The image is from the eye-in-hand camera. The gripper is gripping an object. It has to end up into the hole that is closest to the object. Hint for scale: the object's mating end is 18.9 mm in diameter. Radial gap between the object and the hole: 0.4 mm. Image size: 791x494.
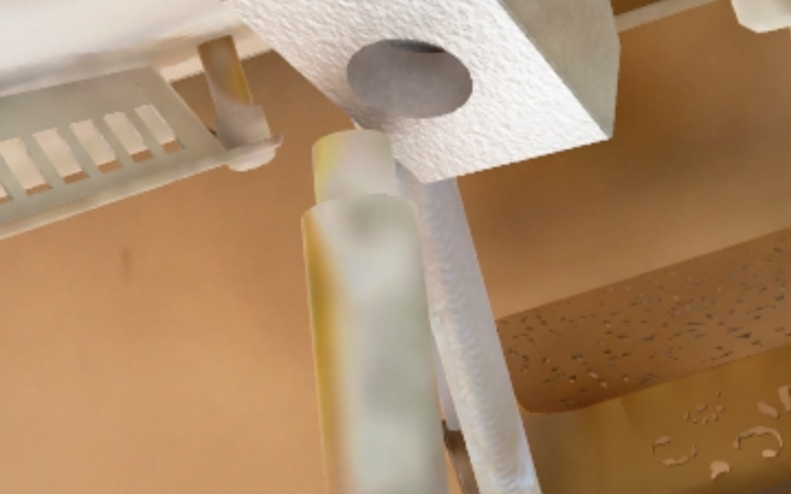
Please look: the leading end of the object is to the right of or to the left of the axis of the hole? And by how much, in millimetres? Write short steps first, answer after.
Leading end at (351, 146), hole at (409, 80)
Gap along the axis ≈ 4.6 mm
Pushed straight in, it lands at (356, 122)
Its miss has a component of 44.8 px to the left
Scale that way ≈ 6.2 px/mm
Offset = 44.8 / 6.2 = 7.2 mm
Answer: Left, 7.2 mm
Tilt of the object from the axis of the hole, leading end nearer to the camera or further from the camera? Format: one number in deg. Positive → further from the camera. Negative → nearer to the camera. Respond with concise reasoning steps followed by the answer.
If it were straight, the object would be seen about 58° from end-on
It's seen about 67° from end-on
Its back end leans 67 - 58 = 9° further from the camera, so its leading end points nearer to the camera
Answer: -9
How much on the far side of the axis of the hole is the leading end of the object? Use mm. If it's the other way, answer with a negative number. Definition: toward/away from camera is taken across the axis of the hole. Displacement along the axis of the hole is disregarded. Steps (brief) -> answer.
Leading end at (351, 146), hole at (409, 80)
Gap along the axis ≈ 4.6 mm
Pushed straight in, it lands at (356, 122)
Its miss has a component of 50.7 px further from the camera
Scale that way ≈ 3.63 px/mm
Offset = 50.7 / 3.63 = 14.0 mm
Answer: +14.0
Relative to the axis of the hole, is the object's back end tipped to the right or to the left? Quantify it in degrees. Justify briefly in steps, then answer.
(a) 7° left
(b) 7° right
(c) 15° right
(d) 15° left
Leading end at (351, 146)
50 mm back along its center line: (382, 444)
If it were straight, that would be at (298, 430)
The difference has a component of 85.9 px to the right
At about 6.5 px/mm, that's 85.9 / 6.5 = 13.2 mm
Its back end leans asin(13.2 / 50) = 15° that way, so its leading end points to the left
Answer: c
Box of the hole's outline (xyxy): [346, 38, 472, 118]
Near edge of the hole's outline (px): (417, 40)
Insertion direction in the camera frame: [0.16, -0.93, 0.34]
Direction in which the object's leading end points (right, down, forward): [-0.10, -0.98, 0.17]
